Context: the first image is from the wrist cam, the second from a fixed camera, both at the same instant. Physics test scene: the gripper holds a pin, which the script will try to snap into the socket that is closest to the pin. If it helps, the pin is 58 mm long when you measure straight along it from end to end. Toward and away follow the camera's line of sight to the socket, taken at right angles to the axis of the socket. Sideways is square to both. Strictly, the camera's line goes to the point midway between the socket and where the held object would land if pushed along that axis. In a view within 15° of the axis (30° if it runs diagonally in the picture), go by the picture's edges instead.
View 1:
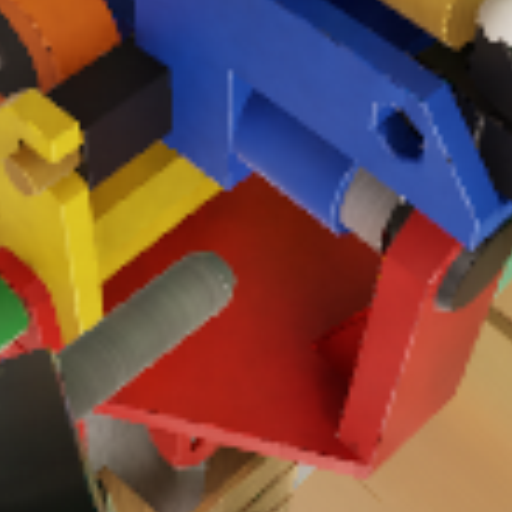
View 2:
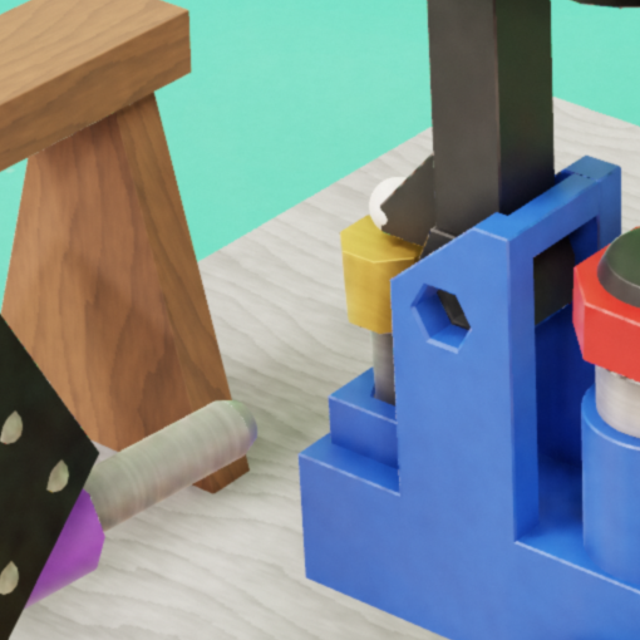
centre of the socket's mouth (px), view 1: (397, 133)
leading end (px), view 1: (218, 271)
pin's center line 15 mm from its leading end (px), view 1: (133, 336)
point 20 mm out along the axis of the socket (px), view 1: (301, 208)
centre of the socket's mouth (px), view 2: (441, 318)
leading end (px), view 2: (241, 421)
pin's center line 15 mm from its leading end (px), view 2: (156, 467)
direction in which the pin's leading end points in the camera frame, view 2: [0.65, -0.35, 0.67]
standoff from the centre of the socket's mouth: 37.2 mm
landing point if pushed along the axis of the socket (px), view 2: (422, 302)
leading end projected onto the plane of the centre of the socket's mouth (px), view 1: (407, 123)
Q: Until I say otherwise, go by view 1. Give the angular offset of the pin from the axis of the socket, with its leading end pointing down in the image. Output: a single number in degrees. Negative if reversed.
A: 0
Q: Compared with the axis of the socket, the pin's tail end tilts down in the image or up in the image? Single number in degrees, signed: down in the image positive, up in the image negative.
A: 0
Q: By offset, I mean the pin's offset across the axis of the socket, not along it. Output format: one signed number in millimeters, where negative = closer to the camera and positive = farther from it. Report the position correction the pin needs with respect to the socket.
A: 3.6
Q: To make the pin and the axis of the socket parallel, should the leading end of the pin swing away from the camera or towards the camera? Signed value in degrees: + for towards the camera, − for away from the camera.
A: 5
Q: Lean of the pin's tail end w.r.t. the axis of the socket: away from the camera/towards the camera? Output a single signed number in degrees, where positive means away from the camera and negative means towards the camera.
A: -5
